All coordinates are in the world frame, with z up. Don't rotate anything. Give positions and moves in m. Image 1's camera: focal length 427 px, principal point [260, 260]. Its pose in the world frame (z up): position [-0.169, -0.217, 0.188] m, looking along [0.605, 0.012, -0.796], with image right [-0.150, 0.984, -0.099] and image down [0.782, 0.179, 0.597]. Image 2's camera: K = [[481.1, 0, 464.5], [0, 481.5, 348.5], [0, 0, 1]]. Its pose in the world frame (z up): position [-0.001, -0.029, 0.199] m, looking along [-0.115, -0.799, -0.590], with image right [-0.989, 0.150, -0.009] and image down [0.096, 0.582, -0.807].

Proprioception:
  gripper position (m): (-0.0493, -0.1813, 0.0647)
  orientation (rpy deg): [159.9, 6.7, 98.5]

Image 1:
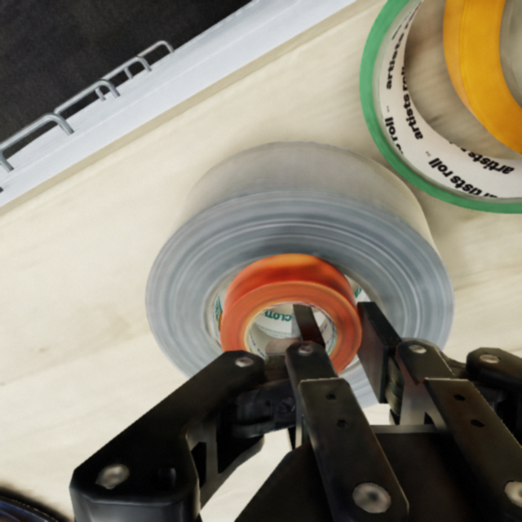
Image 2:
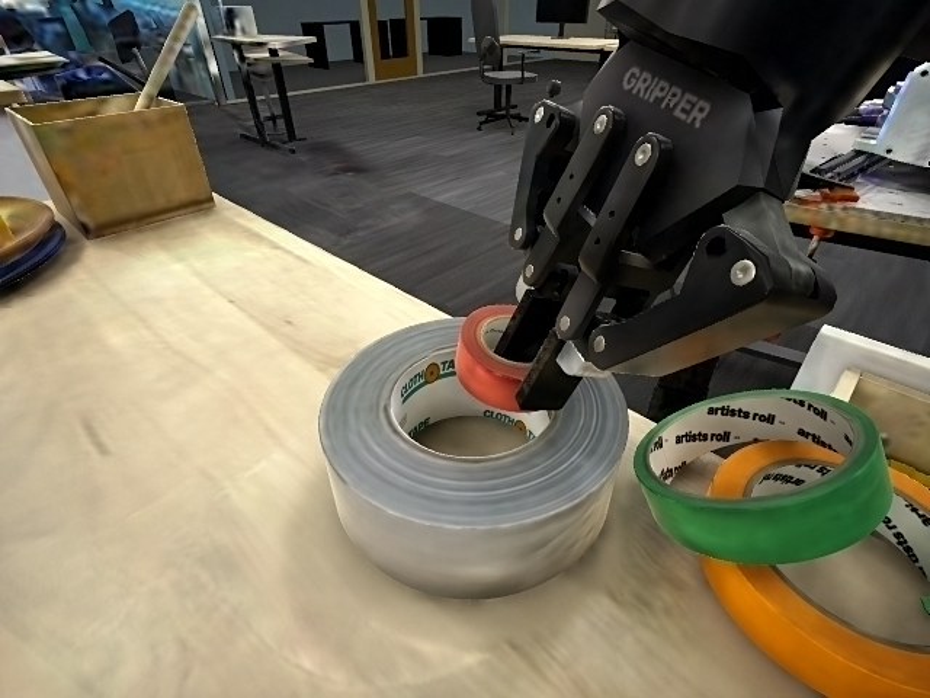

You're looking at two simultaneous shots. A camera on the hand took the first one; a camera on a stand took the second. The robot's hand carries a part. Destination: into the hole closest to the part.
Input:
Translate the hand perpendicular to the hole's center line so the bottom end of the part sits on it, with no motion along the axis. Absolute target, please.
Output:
(-0.0306, -0.1764, 0.0647)
